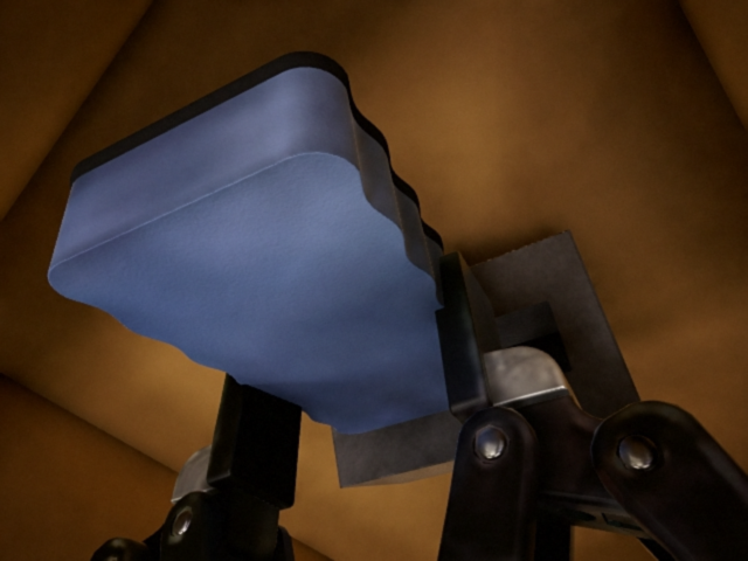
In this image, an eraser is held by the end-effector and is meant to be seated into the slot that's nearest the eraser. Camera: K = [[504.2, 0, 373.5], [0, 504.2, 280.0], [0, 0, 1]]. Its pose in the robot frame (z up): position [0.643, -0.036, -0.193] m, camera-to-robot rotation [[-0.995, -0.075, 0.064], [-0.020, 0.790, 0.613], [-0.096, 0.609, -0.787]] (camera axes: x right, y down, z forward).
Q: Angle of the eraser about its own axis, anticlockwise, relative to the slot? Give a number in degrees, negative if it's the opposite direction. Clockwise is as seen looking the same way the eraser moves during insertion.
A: 1

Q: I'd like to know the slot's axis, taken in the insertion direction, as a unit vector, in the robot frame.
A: [-0.41, 0.75, -0.52]

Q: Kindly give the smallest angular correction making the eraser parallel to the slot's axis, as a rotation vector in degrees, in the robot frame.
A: [-9, -3, 3]

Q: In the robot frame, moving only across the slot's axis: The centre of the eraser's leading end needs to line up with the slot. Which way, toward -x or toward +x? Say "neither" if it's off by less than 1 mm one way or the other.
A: -x

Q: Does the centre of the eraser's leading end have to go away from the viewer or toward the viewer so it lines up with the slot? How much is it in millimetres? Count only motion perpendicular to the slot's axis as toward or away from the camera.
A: toward, 11 mm

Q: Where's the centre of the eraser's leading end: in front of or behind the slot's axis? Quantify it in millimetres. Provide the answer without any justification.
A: behind, 11 mm
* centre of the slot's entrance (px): (474, 360)
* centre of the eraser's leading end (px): (418, 383)
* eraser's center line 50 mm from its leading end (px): (346, 318)
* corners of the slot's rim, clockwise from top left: (390, 353), (548, 300), (574, 370), (404, 418)
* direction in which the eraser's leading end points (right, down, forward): [0.40, 0.46, 0.79]
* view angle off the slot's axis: 19 deg
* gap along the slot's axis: 5 mm
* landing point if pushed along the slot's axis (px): (424, 385)
